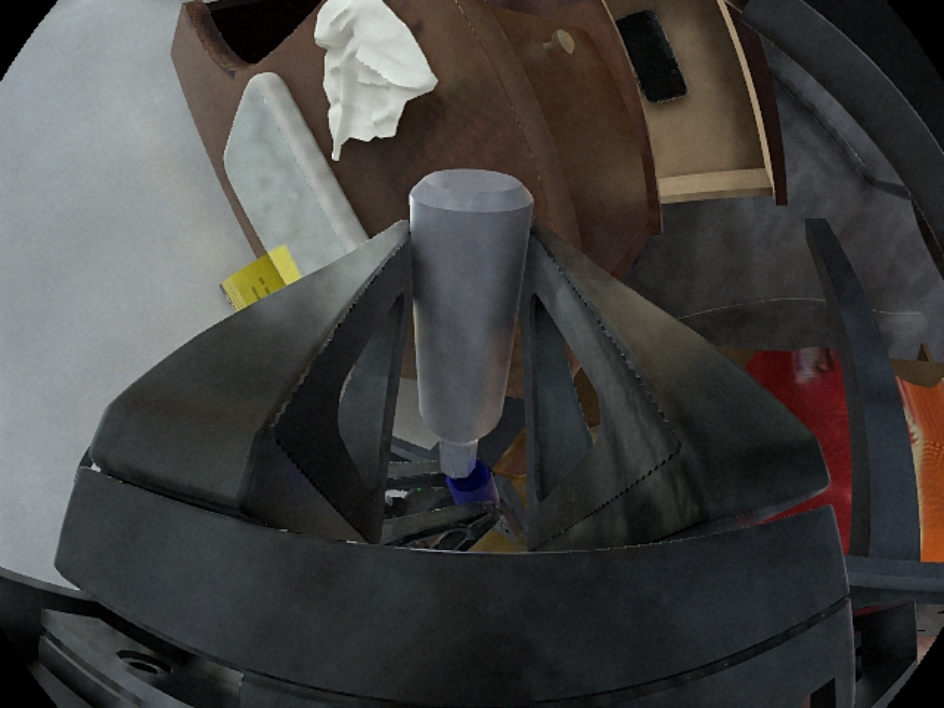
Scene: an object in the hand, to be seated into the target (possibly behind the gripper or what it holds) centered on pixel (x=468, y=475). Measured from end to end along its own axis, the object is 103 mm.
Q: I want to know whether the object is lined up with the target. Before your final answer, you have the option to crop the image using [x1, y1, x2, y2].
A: [340, 390, 510, 560]
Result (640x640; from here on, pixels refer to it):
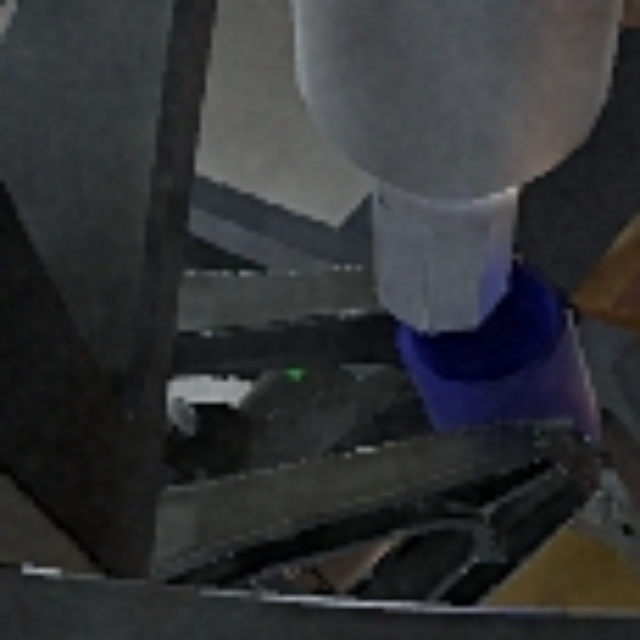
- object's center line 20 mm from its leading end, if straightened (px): x=391, y=144

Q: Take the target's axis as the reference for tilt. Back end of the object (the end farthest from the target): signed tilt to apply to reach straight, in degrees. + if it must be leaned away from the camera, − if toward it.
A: 10°

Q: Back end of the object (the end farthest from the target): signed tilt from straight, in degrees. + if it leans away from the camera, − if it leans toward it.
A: -10°

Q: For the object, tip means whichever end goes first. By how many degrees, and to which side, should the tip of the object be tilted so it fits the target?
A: 12° to the right
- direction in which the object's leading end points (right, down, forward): [-0.05, 0.76, 0.65]

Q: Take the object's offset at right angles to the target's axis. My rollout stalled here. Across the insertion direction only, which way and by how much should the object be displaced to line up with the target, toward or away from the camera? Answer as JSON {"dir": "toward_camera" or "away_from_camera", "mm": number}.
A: {"dir": "toward_camera", "mm": 3.0}

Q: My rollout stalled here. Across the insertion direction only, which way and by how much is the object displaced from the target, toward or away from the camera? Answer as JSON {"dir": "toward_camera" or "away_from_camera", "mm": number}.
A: {"dir": "away_from_camera", "mm": 3.0}
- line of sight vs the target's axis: 38°
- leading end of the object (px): x=439, y=277
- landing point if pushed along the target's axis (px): x=452, y=310
